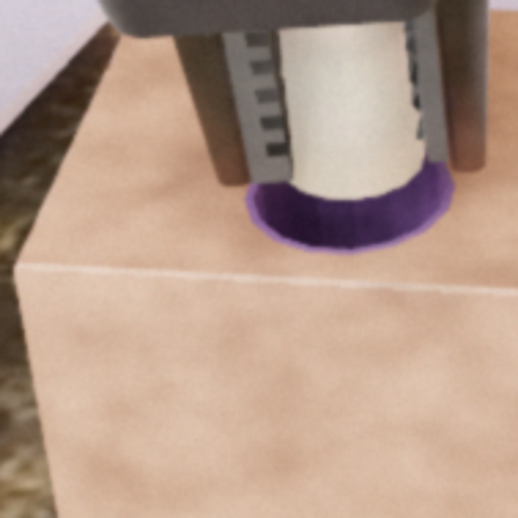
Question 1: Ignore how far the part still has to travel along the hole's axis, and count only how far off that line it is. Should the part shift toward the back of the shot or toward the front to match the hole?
Toward the back
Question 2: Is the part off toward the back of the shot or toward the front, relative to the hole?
Toward the front
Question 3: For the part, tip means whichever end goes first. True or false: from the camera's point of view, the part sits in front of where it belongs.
True
